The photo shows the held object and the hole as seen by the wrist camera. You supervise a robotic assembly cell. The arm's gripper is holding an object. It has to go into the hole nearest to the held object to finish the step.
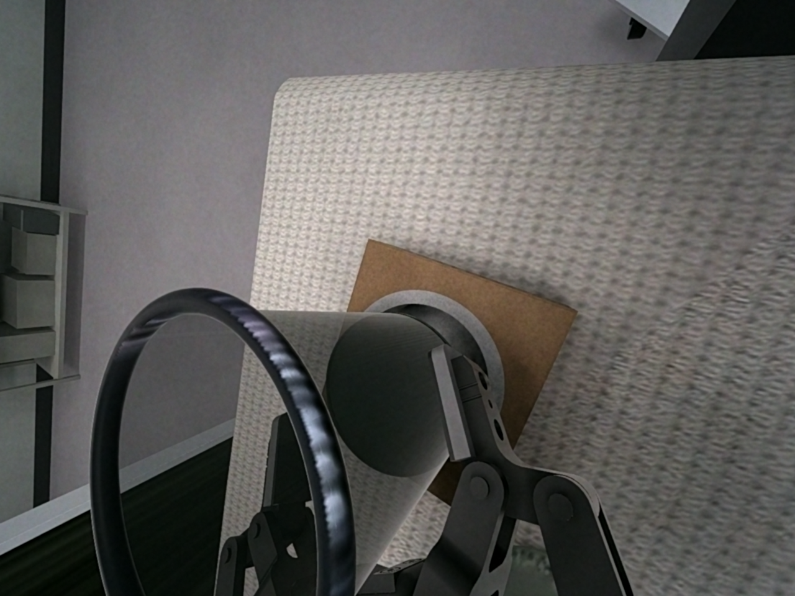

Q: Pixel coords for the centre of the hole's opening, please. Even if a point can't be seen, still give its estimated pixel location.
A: [414, 374]
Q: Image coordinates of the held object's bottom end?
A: [391, 390]
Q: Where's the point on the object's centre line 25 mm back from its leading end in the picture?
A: [363, 403]
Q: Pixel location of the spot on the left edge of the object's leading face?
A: [330, 378]
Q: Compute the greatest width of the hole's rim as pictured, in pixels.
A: 147
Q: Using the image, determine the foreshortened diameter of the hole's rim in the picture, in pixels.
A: 127
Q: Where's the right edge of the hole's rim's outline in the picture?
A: [488, 384]
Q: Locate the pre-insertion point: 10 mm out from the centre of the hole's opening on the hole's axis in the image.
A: [408, 379]
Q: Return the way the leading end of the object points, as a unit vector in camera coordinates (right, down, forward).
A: [0.46, 0.05, 0.89]
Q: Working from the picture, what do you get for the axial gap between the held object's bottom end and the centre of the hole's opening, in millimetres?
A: 24.0
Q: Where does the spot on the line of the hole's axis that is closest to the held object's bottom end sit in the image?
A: [397, 387]
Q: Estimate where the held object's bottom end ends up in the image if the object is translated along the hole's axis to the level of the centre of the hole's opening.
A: [408, 376]
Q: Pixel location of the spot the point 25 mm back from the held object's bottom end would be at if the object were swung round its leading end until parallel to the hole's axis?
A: [366, 409]
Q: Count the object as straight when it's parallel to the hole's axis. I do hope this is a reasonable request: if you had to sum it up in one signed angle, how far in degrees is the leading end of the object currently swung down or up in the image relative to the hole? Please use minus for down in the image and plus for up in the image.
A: -5°
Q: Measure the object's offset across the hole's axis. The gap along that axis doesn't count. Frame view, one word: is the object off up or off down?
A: down
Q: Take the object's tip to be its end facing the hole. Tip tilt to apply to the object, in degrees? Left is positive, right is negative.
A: +3°
